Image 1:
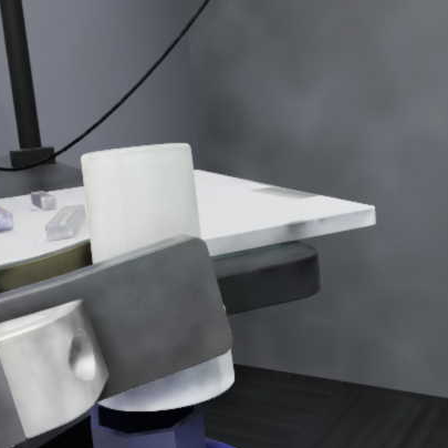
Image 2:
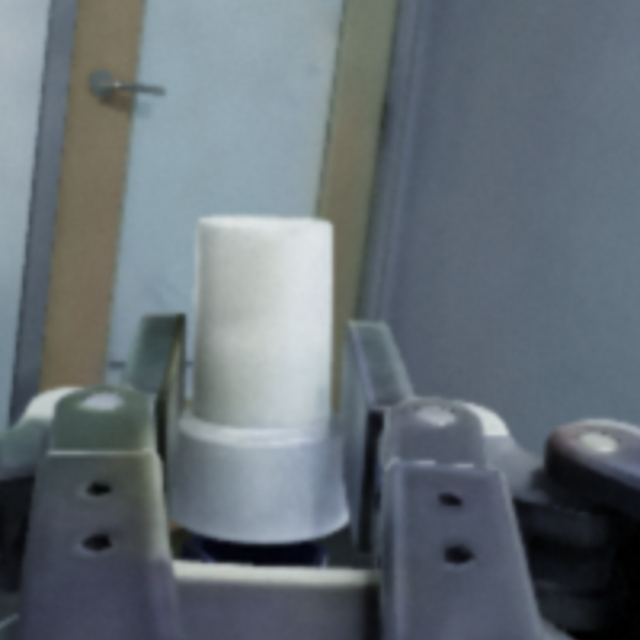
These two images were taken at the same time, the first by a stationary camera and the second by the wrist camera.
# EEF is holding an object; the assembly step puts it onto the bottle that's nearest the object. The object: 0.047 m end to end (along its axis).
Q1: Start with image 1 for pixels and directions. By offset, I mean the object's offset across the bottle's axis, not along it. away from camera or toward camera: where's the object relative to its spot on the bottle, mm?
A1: away from camera, 1.0 mm
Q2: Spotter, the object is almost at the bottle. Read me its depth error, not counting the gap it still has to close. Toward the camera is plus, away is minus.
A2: -1.0 mm
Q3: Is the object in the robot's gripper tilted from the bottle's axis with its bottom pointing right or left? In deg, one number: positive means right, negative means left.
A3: 0
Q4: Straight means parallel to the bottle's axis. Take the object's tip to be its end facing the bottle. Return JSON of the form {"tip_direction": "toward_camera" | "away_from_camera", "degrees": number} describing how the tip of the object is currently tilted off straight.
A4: {"tip_direction": "toward_camera", "degrees": 6}
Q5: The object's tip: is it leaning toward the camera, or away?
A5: toward
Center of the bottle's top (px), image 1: (145, 408)
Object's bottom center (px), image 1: (163, 385)
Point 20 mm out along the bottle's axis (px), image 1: (134, 312)
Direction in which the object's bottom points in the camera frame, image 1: [0.11, 0.99, 0.09]
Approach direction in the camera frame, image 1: [0.10, 0.98, 0.20]
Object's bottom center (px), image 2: (259, 512)
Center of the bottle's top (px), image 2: (256, 545)
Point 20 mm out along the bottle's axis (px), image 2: (272, 422)
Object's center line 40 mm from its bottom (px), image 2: (264, 264)
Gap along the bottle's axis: 3.9 mm
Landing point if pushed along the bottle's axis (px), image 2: (256, 535)
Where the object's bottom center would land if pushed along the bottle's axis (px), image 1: (165, 404)
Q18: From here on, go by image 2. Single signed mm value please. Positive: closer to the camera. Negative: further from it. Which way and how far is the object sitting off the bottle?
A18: -4.2
